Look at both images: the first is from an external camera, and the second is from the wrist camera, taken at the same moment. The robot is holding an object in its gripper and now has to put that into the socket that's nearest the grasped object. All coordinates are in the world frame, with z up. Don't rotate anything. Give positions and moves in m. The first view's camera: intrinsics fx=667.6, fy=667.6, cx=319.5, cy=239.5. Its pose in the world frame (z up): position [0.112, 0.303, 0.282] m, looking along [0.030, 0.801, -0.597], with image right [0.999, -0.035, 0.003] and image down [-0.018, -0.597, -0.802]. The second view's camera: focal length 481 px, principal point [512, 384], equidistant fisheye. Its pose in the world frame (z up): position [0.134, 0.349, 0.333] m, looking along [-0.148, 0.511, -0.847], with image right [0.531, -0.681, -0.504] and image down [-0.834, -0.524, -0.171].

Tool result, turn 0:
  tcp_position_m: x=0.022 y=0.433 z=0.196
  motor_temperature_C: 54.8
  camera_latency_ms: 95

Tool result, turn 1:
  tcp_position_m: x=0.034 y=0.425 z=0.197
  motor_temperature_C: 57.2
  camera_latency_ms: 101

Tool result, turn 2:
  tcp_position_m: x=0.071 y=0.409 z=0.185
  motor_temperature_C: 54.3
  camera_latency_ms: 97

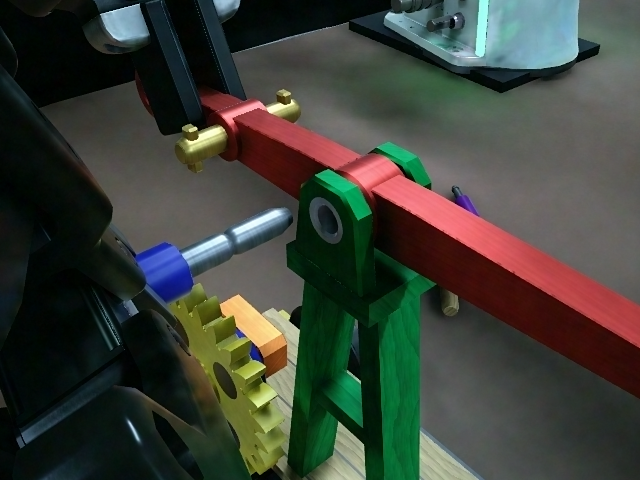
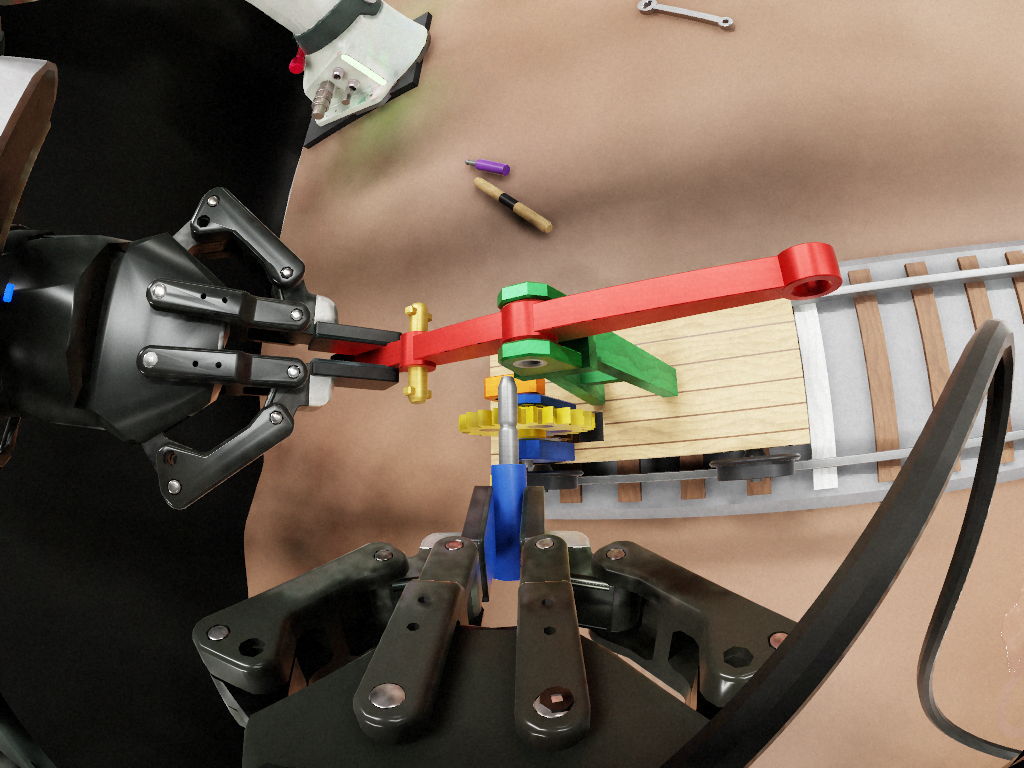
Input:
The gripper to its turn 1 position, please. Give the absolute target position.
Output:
x=0.034 y=0.425 z=0.197
